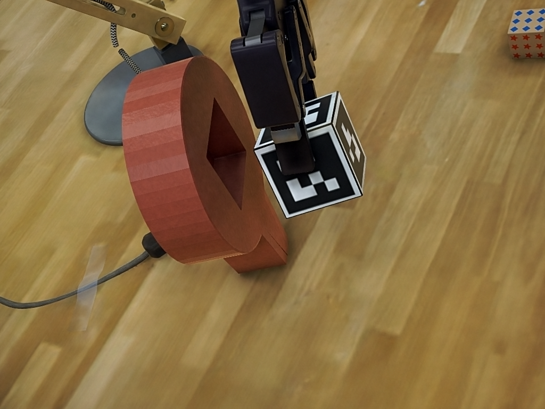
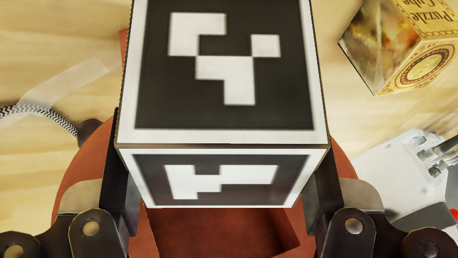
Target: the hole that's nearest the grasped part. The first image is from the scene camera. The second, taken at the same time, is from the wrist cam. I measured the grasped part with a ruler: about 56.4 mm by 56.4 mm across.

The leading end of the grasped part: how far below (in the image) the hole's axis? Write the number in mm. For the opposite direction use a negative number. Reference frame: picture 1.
16
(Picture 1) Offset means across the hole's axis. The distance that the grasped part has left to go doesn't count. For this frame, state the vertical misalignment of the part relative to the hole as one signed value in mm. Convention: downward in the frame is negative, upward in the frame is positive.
-16 mm
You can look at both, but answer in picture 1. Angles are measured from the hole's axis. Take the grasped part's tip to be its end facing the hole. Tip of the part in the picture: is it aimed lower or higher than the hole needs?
lower
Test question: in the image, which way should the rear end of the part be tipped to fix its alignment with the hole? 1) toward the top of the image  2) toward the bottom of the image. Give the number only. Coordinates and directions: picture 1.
2
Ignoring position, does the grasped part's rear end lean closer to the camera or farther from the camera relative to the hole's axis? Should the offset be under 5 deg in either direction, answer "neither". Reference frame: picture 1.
neither
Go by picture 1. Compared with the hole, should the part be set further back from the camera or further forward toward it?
Further forward
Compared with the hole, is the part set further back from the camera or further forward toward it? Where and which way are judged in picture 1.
Further back
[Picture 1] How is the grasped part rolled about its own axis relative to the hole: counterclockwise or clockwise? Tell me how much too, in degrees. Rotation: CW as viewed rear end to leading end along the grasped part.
Clockwise, 21 deg
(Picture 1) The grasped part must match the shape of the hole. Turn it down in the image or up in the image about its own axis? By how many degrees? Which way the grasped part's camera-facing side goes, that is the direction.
Down, 21 deg
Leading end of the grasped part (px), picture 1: (275, 166)
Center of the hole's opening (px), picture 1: (227, 154)
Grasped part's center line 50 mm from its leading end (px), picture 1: (341, 144)
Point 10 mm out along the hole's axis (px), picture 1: (240, 150)
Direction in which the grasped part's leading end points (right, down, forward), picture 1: [-0.91, 0.28, 0.32]
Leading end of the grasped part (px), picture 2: (219, 141)
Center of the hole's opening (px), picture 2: (214, 207)
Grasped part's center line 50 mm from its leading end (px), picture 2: (222, 70)
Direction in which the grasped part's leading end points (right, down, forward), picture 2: [-0.04, 0.45, 0.89]
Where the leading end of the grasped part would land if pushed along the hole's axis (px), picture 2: (217, 172)
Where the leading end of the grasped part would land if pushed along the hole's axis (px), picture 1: (235, 175)
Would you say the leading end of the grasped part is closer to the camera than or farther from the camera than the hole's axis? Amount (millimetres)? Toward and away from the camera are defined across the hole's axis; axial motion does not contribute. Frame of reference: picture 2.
Farther, 17 mm
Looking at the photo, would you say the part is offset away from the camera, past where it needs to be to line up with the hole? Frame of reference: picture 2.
Yes
